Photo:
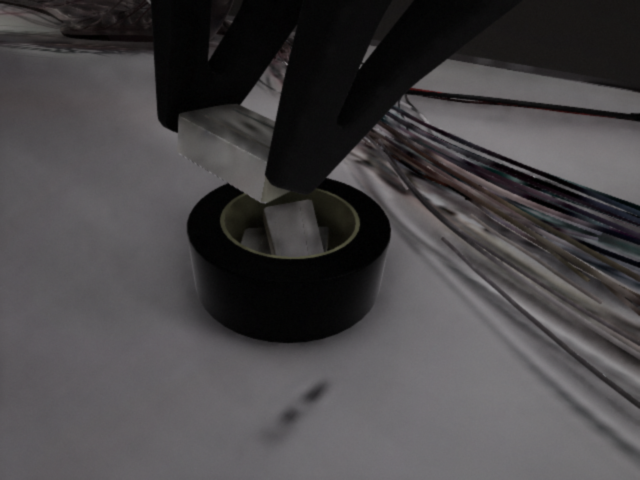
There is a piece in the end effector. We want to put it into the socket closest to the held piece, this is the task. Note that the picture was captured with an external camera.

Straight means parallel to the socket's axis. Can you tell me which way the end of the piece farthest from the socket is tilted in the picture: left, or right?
Right
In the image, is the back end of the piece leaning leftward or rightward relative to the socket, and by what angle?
Rightward, 10.4°
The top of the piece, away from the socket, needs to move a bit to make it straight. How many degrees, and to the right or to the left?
10.4° to the left
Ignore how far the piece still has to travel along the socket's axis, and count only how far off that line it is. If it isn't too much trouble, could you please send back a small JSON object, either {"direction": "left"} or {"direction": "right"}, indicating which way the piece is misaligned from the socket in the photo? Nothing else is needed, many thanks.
{"direction": "left"}
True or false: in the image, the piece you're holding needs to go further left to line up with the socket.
False
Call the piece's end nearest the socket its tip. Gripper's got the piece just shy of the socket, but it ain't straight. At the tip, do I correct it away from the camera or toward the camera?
Away
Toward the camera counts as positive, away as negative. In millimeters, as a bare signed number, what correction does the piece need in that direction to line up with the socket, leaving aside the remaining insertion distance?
-14.1
